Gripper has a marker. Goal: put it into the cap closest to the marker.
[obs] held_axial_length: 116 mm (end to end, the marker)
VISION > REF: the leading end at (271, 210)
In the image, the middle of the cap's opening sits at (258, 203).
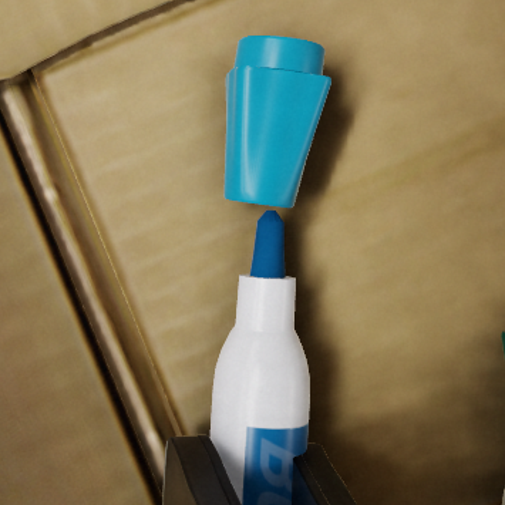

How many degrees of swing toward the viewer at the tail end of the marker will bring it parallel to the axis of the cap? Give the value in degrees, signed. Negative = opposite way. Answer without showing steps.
-1
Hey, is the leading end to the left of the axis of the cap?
No
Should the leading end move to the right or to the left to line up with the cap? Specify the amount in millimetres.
Left, 2 mm
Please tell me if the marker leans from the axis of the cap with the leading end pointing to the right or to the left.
Left
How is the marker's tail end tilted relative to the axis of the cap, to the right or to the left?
Right
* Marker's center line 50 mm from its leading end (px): (255, 483)
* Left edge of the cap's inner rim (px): (227, 199)
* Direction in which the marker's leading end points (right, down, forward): [0.05, -1.00, -0.05]
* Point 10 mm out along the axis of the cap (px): (250, 258)
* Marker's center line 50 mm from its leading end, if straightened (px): (231, 478)
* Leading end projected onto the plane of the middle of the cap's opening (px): (271, 205)
